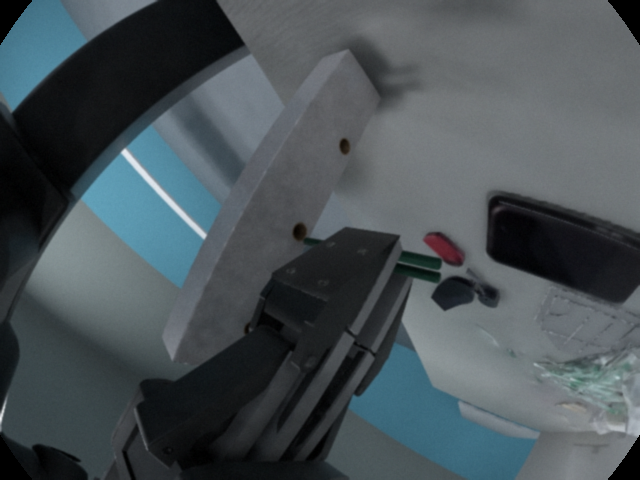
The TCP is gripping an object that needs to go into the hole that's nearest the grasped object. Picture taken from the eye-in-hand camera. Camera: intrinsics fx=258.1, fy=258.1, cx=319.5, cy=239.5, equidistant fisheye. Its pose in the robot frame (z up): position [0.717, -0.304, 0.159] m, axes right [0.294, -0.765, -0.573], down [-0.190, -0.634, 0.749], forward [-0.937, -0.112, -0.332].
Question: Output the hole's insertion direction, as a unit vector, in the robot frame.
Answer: [-0.81, 0.59, 0.00]

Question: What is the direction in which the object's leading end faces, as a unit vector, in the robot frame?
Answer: [-0.83, 0.55, 0.06]

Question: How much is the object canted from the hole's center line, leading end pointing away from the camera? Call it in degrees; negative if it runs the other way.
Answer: 1

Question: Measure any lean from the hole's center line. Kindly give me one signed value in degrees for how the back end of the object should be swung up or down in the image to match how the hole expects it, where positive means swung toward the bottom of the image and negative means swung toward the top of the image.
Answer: +4°

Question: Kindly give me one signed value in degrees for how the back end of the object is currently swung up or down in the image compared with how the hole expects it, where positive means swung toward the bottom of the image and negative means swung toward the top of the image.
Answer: -4°

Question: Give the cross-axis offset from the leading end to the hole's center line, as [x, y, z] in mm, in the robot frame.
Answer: [1.4, 1.9, -3.0]

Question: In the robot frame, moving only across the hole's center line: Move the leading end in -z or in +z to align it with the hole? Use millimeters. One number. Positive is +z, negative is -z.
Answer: -3.0

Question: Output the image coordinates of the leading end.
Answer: x=305, y=241

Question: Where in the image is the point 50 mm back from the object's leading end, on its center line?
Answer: x=385, y=259

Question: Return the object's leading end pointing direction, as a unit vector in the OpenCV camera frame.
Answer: [-0.70, -0.15, 0.70]

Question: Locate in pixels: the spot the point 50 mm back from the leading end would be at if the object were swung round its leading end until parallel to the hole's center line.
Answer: x=384, y=268

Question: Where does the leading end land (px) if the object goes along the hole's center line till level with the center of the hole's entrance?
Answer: x=298, y=238
